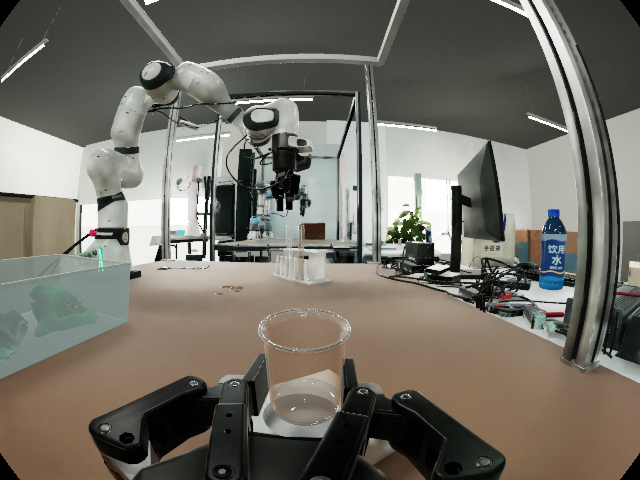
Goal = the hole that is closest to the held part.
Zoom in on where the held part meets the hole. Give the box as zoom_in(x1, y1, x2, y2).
zoom_in(200, 270, 400, 470)
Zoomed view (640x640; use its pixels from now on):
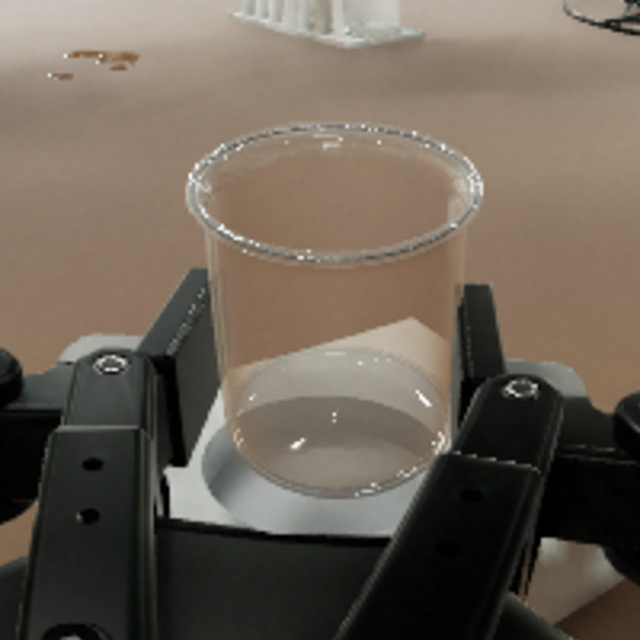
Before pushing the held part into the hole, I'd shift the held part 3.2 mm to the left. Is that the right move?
Not yet. Tilt the held part's back end 7.7 deg away from the viewer, pivoting on its bottom. Then make that move, and guide it straight in.
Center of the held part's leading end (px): (339, 428)
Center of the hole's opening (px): (324, 460)
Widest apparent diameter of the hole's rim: 246 px
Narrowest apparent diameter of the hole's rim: 144 px
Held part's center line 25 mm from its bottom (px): (337, 335)
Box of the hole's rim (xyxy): [201, 395, 447, 540]
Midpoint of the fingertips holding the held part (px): (339, 320)
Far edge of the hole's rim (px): (323, 395)
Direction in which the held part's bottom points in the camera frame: [-0.01, 0.99, 0.16]
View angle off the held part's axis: 45.4 deg
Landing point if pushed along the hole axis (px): (340, 459)
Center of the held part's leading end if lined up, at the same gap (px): (323, 430)
